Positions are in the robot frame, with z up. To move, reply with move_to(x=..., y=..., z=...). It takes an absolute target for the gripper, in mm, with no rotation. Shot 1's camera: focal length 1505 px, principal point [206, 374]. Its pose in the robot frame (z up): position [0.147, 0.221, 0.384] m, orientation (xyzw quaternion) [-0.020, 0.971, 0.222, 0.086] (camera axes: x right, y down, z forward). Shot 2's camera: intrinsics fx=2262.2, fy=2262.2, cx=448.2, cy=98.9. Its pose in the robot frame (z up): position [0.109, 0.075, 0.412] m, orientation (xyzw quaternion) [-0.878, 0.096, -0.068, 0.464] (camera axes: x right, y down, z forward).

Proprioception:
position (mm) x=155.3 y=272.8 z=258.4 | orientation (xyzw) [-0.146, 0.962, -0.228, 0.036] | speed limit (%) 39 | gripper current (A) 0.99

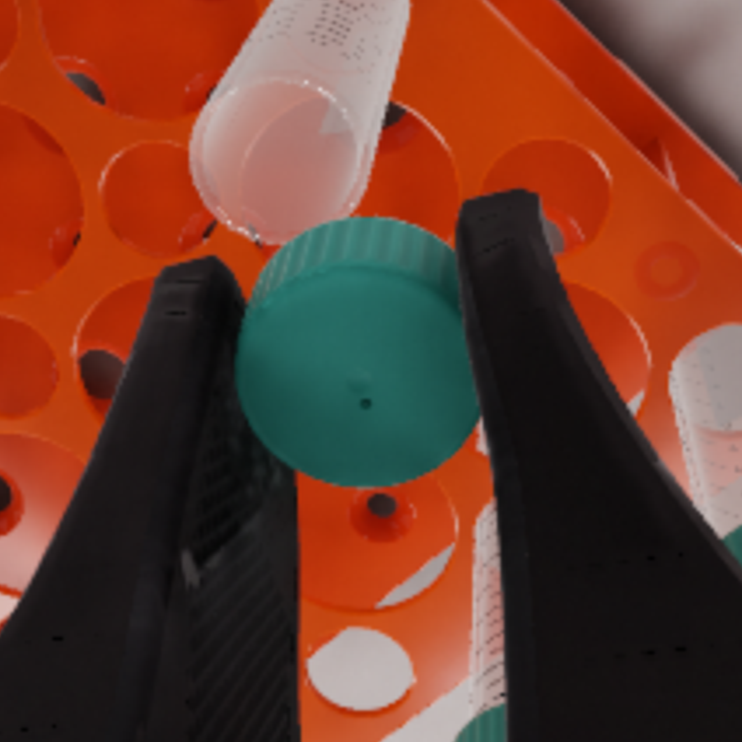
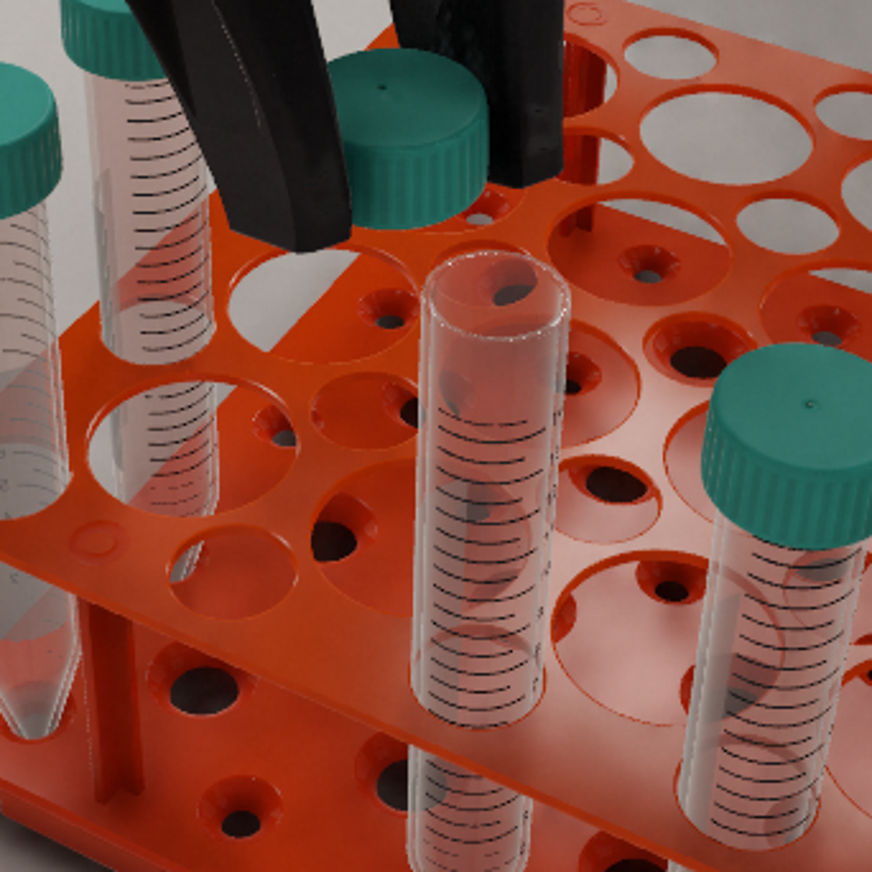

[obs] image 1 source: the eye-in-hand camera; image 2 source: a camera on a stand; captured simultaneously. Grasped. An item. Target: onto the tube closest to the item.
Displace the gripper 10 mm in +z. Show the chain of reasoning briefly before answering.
Now at x=155.3 y=272.8 z=258.4
Move by x=0.0 y=0.0 z=10.0
x: 155.3 + 0.0 = 155.3
y: 272.8 + 0.0 = 272.8
z: 258.4 + 10.0 = 268.4
=> move_to(x=155.3, y=272.8, z=268.4)
